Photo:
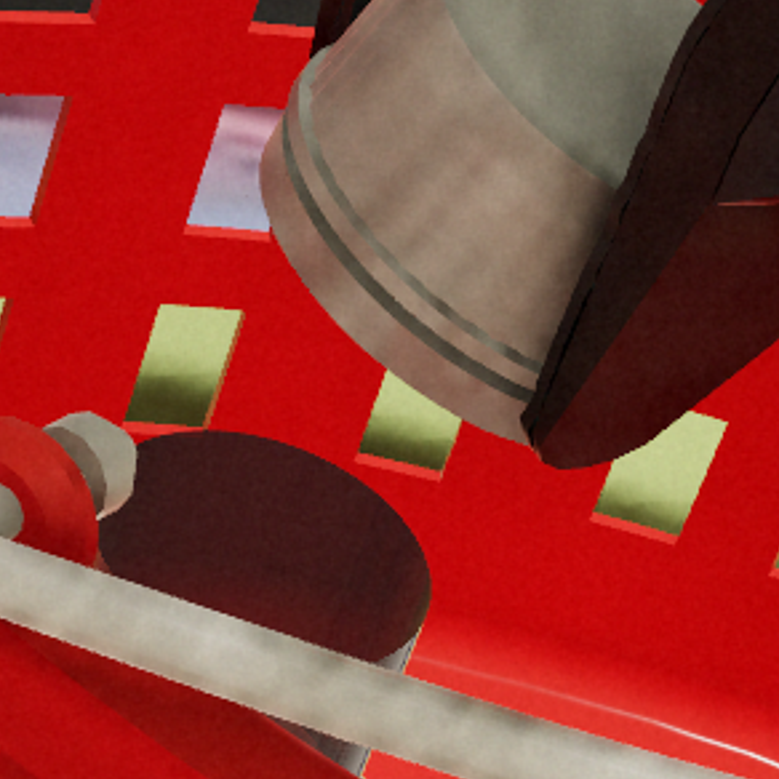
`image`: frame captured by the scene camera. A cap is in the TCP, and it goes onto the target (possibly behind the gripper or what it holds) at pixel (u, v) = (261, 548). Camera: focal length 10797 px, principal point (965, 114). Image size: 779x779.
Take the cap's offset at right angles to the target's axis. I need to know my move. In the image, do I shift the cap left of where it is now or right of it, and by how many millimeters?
Left of it, 5 mm
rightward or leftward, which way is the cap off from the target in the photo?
rightward
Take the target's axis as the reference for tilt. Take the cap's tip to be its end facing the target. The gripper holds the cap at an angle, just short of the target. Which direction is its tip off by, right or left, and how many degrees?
Left, 16 degrees
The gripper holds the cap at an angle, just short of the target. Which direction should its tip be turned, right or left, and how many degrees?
Right, 16 degrees
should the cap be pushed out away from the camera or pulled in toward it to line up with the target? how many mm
pulled in toward the camera, 7 mm
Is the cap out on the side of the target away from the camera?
Yes
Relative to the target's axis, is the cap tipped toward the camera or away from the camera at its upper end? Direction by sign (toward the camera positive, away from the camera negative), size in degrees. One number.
-7
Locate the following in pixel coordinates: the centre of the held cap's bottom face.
(451, 284)
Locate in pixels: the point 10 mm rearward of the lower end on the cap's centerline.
(544, 171)
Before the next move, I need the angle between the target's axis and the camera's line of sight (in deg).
52
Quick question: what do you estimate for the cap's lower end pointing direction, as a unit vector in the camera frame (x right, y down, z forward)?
[-0.58, 0.69, 0.43]
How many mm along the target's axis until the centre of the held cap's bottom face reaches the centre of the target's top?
19 mm
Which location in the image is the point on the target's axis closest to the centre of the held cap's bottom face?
(349, 319)
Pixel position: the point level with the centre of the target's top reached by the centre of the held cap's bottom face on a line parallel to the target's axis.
(362, 512)
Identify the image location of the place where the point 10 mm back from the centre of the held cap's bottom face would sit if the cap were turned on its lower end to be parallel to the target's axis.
(500, 160)
